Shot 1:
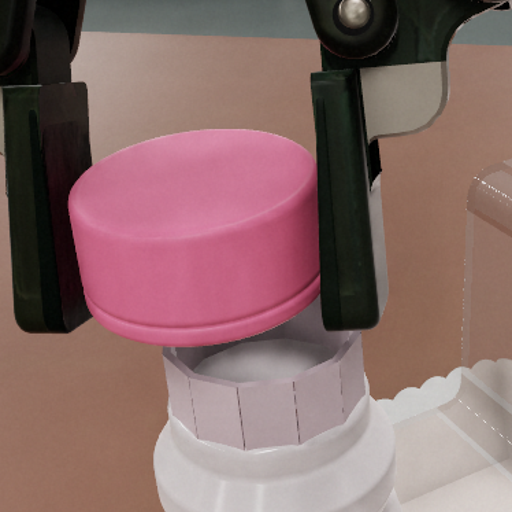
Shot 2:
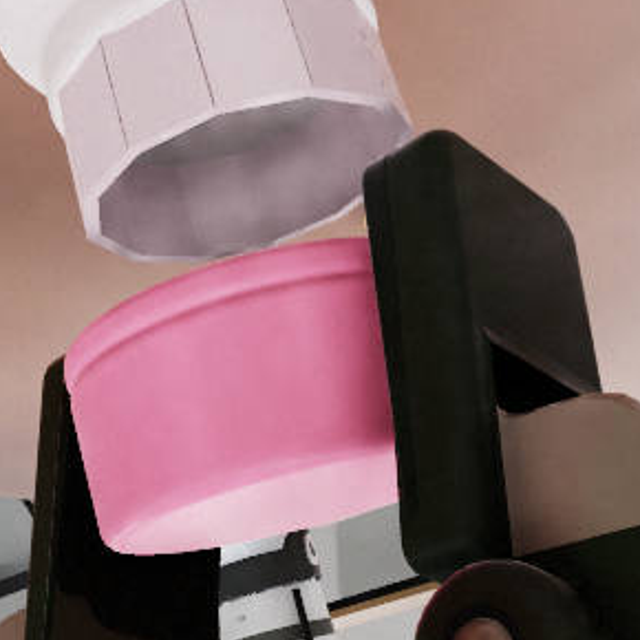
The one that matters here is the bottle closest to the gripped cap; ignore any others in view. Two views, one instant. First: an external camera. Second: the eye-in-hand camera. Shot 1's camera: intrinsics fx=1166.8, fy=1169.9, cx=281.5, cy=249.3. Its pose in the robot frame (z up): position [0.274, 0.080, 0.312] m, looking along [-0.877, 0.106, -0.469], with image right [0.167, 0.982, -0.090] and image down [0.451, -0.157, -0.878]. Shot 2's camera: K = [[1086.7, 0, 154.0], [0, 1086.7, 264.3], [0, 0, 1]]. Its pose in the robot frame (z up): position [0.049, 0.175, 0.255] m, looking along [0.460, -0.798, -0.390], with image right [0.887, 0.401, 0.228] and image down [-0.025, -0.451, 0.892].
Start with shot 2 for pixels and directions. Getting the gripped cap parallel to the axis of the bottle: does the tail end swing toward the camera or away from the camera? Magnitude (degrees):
1° toward
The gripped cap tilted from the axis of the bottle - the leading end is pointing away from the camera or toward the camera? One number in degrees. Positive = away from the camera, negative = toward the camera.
-1
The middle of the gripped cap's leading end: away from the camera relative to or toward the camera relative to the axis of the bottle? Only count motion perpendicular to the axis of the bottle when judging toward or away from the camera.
Away
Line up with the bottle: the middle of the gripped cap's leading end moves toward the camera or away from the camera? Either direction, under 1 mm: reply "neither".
Toward
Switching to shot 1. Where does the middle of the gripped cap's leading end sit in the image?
(208, 282)
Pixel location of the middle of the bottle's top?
(260, 329)
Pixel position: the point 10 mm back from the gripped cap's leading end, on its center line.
(200, 227)
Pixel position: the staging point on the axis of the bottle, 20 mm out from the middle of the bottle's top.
(248, 222)
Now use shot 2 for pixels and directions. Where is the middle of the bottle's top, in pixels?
(247, 186)
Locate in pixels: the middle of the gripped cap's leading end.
(252, 320)
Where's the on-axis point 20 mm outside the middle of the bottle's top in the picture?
(303, 373)
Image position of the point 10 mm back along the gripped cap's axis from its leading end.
(278, 413)
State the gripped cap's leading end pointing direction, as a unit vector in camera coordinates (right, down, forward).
[-0.22, -0.90, 0.38]
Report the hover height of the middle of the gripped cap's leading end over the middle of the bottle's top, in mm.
11.2
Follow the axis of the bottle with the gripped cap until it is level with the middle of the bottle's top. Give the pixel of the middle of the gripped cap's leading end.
(224, 223)
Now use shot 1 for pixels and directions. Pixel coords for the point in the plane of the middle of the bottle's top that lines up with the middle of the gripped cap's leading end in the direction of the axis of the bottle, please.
(217, 341)
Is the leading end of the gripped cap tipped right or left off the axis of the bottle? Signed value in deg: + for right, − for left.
1
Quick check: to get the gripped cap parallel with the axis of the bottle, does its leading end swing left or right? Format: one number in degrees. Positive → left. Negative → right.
1
